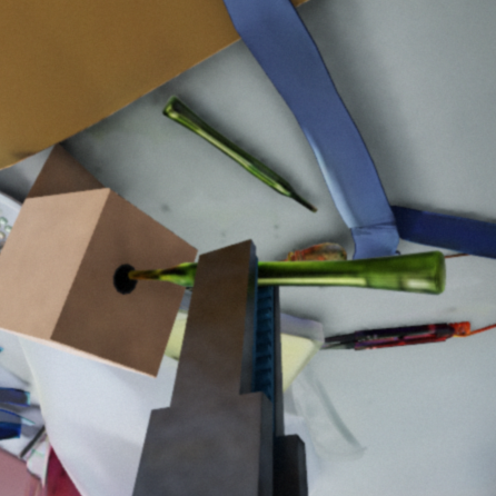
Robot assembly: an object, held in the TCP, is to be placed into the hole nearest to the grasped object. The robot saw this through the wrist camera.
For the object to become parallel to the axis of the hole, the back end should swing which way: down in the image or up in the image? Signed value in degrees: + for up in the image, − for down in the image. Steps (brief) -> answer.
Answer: Leading end at (131,275)
50 mm back along its center line: (252,273)
If it were straight, that would be at (242,283)
The difference has a component of 10.1 px up in the image
At about 3.43 px/mm, that's 10.1 / 3.43 = 2.9 mm
Its back end leans asin(2.9 / 50) = 3° that way, so its leading end points down in the image
Answer: -3
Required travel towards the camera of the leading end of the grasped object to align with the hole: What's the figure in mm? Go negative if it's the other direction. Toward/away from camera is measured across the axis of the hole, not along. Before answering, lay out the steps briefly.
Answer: Leading end at (131,275), hole at (125,279)
Gap along the axis ≈ 2.7 mm
Pushed straight in, it lands at (126,274)
Its miss has a component of 0.7 px farther from the camera
Scale that way ≈ 2.19 px/mm
Offset = 0.7 / 2.19 = 0.3 mm
Answer: +0.3
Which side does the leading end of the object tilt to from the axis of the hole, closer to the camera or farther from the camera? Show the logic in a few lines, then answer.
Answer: If it were straight, the object would be seen about 39° from end-on
It's seen about 45° from end-on
Its back end leans 45 - 39 = 6° farther from the camera, so its leading end points closer to the camera
Answer: Closer
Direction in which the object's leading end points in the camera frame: [-0.81, 0.02, 0.58]
